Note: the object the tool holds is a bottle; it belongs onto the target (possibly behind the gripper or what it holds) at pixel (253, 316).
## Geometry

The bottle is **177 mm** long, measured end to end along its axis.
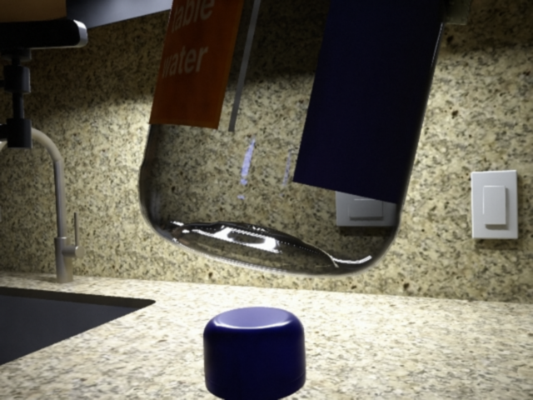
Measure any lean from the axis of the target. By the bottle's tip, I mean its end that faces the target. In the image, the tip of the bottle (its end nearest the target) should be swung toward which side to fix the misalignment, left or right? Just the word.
right

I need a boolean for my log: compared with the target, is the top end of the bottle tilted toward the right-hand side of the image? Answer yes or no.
yes

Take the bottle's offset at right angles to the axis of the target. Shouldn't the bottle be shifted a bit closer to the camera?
No

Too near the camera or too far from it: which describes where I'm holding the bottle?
Too near the camera.

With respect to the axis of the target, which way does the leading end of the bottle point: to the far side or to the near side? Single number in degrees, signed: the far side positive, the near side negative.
1

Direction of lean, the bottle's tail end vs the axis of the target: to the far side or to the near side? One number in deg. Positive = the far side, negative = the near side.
-1

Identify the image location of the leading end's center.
(253, 250)

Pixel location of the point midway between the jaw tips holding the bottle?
(327, 4)

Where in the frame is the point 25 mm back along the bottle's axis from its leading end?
(273, 159)

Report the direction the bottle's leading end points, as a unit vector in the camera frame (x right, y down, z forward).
[-0.21, 0.98, 0.05]

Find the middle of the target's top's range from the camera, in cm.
14.3 cm

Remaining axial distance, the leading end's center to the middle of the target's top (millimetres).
22 mm

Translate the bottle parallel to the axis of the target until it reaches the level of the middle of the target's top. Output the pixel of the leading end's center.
(256, 333)

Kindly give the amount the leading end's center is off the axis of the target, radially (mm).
16

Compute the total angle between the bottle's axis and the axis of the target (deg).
14
